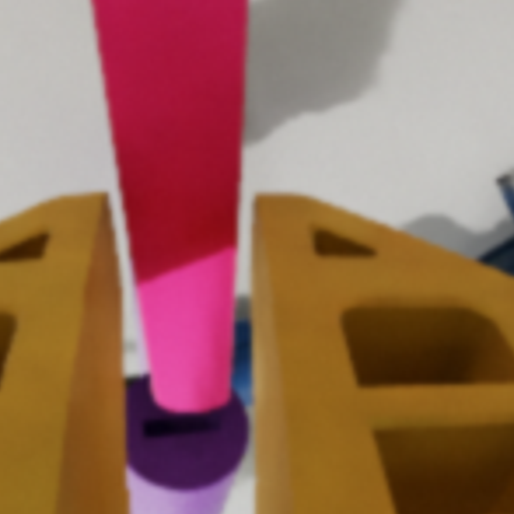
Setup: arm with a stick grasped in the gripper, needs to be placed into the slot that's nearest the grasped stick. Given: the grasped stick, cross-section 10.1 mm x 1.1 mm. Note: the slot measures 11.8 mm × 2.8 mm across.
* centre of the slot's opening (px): [181, 425]
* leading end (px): [192, 408]
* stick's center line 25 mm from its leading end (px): [187, 324]
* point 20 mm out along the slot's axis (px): [190, 368]
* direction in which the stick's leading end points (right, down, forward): [0.01, 0.43, 0.90]
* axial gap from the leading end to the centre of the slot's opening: 11 mm
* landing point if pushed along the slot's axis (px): [187, 436]
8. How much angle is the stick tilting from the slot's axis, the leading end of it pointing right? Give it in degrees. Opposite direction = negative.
5
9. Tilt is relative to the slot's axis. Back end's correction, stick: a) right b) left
a
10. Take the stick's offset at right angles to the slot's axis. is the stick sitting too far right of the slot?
yes
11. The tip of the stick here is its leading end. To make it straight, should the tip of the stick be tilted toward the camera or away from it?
The tip should be tilted 2° toward the camera.
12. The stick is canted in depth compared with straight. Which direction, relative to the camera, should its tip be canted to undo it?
Toward the camera
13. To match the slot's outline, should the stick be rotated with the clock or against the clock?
against
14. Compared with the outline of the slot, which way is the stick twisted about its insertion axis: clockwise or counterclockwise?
It's twisted clockwise.
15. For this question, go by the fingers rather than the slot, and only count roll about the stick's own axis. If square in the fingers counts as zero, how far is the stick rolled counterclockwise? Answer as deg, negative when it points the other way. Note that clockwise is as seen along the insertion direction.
1
